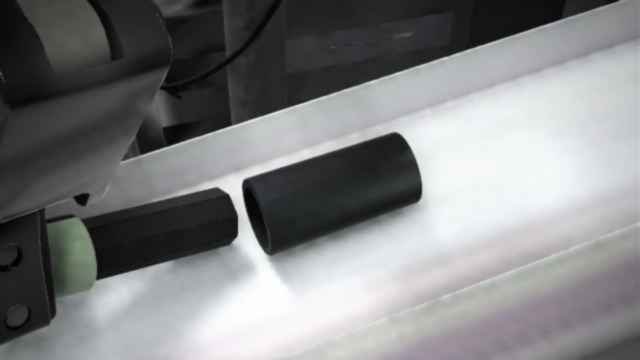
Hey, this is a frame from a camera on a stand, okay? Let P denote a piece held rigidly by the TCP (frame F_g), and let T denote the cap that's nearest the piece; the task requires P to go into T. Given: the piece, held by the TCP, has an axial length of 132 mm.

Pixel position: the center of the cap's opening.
(256, 217)
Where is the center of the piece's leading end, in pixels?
(223, 216)
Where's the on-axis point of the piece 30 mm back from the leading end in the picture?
(106, 245)
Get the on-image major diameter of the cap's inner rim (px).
65 px
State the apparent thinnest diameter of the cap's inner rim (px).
13 px
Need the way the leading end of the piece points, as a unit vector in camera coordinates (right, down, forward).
[0.81, -0.20, 0.55]
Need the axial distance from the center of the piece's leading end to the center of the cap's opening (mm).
6.5 mm
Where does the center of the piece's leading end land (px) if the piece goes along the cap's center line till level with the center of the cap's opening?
(249, 207)
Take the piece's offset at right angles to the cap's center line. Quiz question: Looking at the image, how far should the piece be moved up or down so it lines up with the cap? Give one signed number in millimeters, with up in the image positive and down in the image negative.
-2.9 mm
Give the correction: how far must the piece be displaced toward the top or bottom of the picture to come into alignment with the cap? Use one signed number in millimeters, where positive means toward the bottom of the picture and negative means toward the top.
+2.9 mm
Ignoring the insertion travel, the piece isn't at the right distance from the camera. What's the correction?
Bring it closer to the camera.
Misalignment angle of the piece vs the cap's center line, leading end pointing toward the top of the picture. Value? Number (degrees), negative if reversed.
-3.8
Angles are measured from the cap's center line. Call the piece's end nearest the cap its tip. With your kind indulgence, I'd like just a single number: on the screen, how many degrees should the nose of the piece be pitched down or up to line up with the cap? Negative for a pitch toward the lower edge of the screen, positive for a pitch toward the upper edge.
+3.8°
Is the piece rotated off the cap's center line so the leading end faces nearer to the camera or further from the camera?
further
